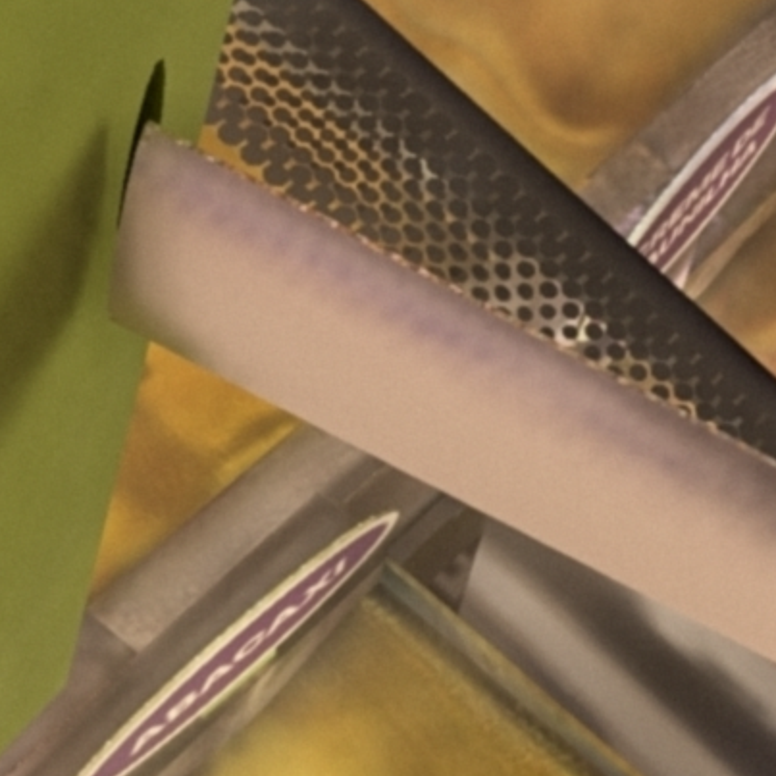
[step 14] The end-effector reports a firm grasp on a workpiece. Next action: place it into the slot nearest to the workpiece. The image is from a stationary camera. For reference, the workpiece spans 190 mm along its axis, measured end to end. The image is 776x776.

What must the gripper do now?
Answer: Swing the workpiece's rear end 3° down in the image and 4° closer to the camera, pivoting on its leading end. Move the workpiece 4 mm up in the image and 3 mm farther from the camera. Then push it straight in.
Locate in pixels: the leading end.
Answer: (127, 225)
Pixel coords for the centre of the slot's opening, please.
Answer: (139, 168)
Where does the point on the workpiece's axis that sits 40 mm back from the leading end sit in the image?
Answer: (660, 506)
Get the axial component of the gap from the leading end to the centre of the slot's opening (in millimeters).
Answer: 2 mm
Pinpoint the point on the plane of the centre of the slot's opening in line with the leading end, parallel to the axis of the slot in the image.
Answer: (96, 206)
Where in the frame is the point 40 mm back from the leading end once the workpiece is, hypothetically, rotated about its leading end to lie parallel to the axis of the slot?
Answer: (646, 537)
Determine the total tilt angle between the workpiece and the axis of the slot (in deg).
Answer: 5°
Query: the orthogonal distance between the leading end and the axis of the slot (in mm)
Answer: 5 mm
